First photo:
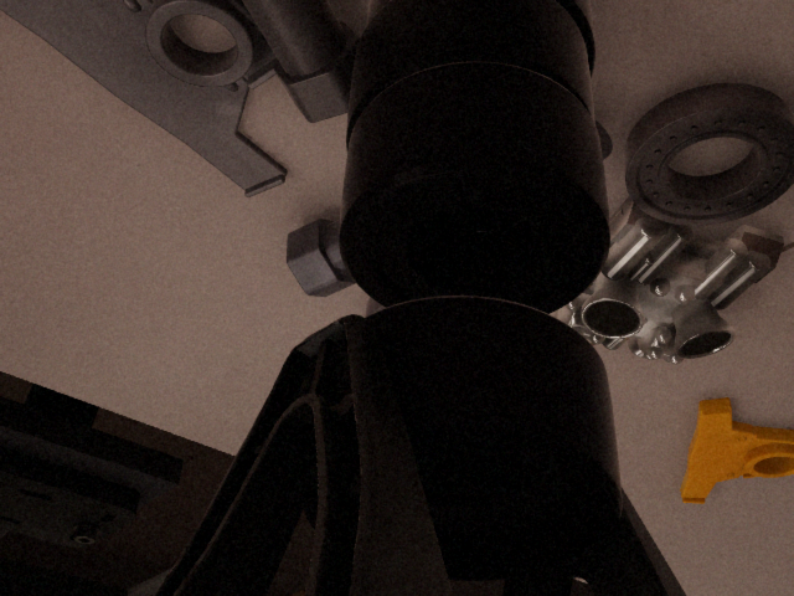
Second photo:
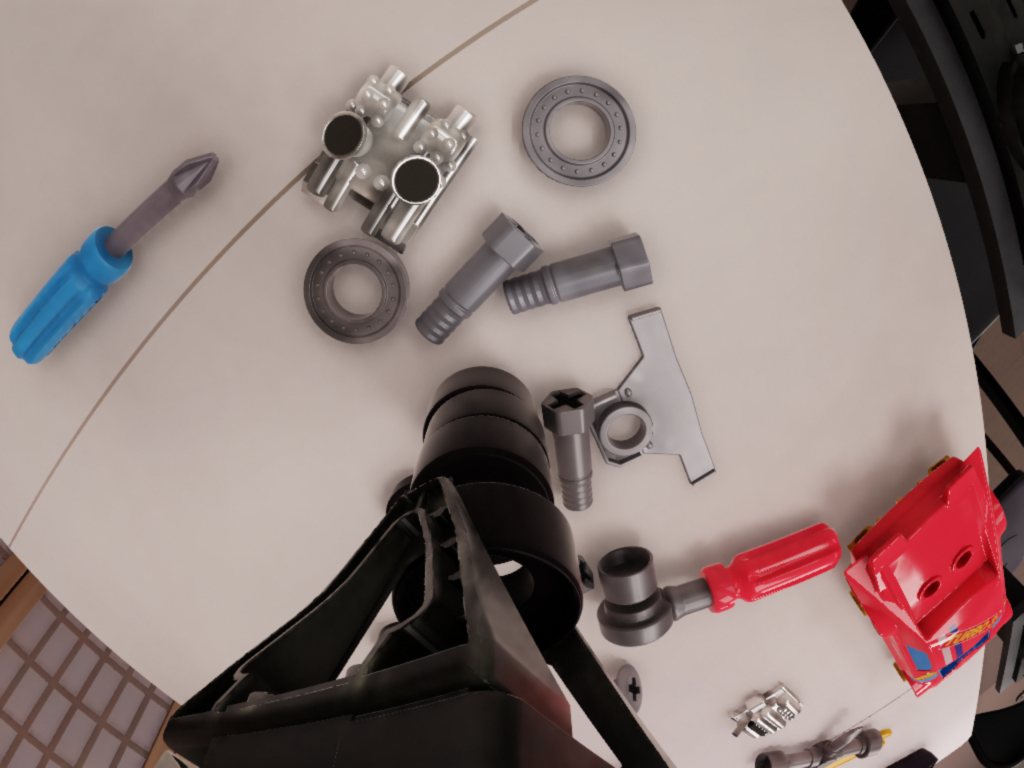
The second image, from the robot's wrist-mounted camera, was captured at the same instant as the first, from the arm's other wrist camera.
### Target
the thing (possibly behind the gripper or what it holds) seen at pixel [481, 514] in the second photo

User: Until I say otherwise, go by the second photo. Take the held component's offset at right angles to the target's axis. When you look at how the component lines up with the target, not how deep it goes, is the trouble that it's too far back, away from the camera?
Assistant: No
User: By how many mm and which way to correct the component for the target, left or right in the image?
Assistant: 2.4 mm left
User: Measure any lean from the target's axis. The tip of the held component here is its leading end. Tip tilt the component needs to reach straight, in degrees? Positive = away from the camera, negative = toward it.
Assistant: +4.8°
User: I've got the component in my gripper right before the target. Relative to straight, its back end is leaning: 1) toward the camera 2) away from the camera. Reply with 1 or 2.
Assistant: 2
